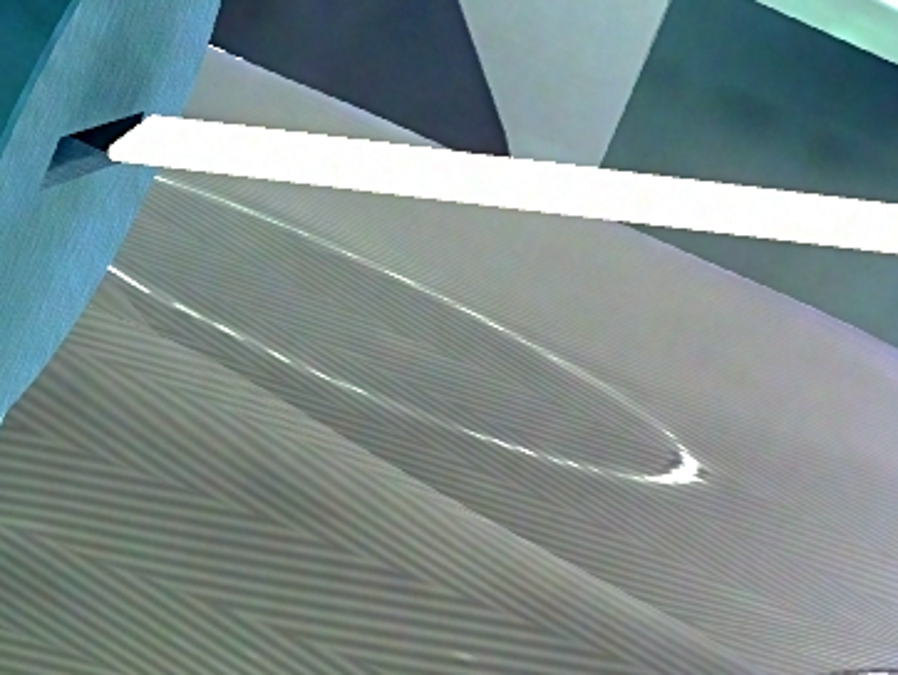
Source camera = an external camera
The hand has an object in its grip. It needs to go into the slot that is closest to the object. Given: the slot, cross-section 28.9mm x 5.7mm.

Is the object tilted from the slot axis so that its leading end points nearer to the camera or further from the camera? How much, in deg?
Nearer, 4°

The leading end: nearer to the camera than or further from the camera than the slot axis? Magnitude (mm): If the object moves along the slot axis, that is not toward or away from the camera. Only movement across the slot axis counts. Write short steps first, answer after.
Leading end at (128, 136), slot at (93, 149)
Gap along the axis ≈ 3.6 mm
Pushed straight in, it lands at (95, 121)
Its miss has a component of 10.5 px nearer to the camera
Scale that way ≈ 2.36 px/mm
Offset = 10.5 / 2.36 = 4.4 mm
Answer: Nearer, 4.4 mm

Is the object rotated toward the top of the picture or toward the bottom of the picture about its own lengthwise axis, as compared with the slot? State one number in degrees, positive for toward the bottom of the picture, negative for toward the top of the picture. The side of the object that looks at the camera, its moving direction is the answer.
-1

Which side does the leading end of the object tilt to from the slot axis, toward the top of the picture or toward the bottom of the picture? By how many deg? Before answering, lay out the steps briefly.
Leading end at (128, 136)
50 mm back along its center line: (636, 196)
If it were straight, that would be at (593, 346)
The difference has a component of 155.0 px toward the top of the picture
At about 10.17 px/mm, that's 155.0 / 10.17 = 15.2 mm
Its tail end leans asin(15.2 / 50) = 18° that way, so its leading end points toward the bottom of the picture
Answer: Down, 18°

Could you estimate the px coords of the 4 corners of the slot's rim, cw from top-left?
(60, 137), (145, 111), (124, 161), (37, 191)

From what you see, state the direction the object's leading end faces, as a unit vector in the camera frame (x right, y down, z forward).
[-0.99, -0.12, -0.07]

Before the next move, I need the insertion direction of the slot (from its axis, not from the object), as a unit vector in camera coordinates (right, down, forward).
[-0.91, -0.41, 0.02]
